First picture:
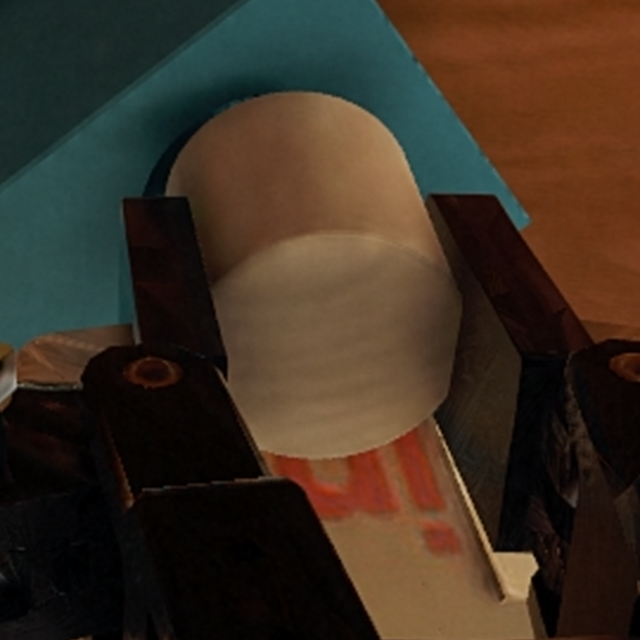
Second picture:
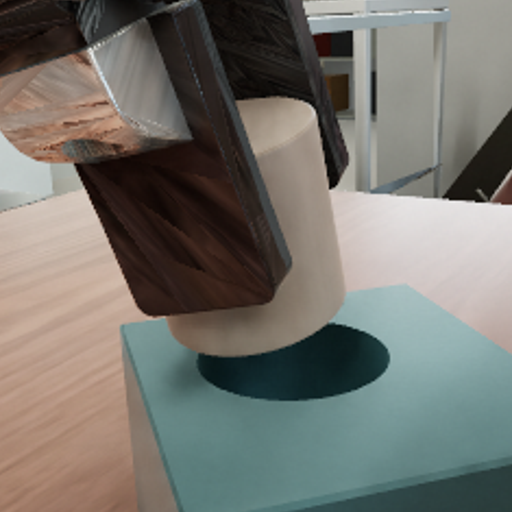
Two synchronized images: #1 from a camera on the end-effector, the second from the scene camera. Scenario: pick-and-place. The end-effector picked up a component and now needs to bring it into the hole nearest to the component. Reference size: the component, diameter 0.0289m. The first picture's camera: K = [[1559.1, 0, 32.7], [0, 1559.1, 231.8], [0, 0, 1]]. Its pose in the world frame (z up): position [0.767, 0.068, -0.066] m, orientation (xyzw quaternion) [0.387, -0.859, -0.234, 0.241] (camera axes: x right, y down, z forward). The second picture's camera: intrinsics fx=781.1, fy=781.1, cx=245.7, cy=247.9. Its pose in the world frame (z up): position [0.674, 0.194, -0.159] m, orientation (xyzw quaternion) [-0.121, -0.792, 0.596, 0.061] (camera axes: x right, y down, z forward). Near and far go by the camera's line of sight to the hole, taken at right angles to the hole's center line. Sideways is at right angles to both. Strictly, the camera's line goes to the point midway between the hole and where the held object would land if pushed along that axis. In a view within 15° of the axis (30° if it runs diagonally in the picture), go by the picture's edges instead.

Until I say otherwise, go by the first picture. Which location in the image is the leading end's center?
x=286, y=198
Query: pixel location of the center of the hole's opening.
x=258, y=198
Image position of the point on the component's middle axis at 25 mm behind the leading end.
x=320, y=325
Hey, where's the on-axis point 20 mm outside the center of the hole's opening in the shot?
x=319, y=299
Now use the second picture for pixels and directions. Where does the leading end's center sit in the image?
x=256, y=304
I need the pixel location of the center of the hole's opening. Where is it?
x=292, y=356
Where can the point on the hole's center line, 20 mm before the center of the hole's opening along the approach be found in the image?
x=288, y=235
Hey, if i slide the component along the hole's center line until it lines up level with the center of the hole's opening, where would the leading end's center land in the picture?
x=258, y=352
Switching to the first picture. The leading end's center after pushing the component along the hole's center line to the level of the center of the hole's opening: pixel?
x=262, y=159
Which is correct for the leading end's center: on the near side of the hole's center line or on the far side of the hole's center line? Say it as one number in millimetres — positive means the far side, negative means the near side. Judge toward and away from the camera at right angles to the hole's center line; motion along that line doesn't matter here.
-5.0
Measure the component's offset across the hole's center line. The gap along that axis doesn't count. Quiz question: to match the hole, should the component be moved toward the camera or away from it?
Away from it
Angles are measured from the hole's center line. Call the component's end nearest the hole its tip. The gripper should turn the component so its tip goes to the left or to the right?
So the tip goes to the left.
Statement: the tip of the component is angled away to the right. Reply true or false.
true
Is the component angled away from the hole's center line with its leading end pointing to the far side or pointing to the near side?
far side
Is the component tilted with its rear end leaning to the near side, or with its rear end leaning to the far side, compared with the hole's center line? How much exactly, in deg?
near side, 11 deg
